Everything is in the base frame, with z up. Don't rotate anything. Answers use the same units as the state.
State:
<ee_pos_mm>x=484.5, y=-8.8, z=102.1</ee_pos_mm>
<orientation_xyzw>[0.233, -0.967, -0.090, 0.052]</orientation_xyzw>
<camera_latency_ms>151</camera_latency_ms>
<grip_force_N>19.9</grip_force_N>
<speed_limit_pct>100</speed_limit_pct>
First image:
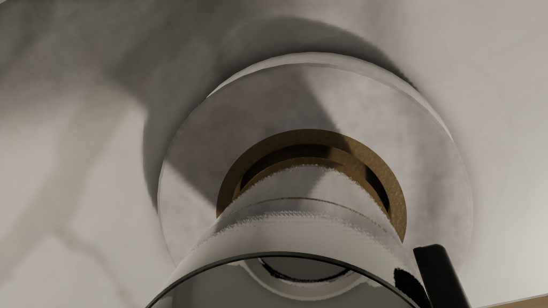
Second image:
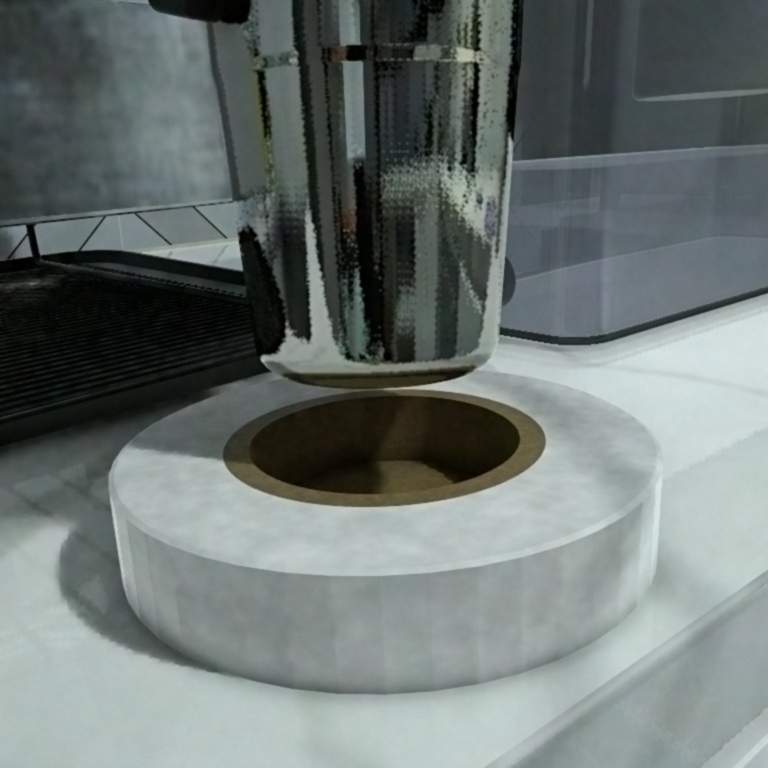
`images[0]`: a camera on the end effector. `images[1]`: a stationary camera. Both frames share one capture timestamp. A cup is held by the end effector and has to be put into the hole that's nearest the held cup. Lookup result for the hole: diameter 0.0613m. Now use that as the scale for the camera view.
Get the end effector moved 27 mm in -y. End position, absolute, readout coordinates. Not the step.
x=484.5, y=-35.8, z=102.1
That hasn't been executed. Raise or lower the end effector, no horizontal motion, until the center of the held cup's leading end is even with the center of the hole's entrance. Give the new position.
x=484.5, y=-8.8, z=87.5
